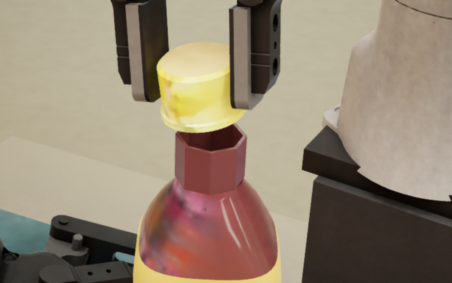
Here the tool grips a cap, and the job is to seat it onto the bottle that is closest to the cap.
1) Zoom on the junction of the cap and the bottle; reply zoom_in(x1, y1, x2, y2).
zoom_in(110, 30, 250, 170)
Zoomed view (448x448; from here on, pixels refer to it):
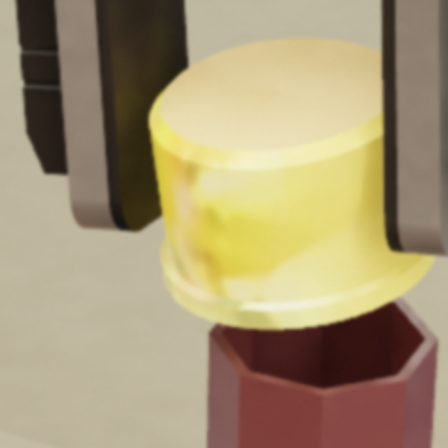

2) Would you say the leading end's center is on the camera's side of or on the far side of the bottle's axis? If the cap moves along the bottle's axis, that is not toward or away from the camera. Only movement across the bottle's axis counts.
far side

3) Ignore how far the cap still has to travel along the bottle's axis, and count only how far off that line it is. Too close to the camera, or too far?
Too far.

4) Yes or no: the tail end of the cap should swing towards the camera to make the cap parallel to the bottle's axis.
no

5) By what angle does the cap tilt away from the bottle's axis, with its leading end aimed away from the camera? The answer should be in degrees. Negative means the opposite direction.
3

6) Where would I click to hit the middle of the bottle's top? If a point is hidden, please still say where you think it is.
[323, 334]

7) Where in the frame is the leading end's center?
[300, 258]

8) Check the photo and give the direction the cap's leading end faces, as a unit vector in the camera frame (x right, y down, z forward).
[0.10, 0.83, 0.55]

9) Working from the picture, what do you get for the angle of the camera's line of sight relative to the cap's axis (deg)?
59 degrees

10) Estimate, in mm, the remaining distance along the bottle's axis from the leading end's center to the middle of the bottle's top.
9.9 mm

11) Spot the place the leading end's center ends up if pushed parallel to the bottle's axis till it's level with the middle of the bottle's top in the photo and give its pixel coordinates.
[297, 329]
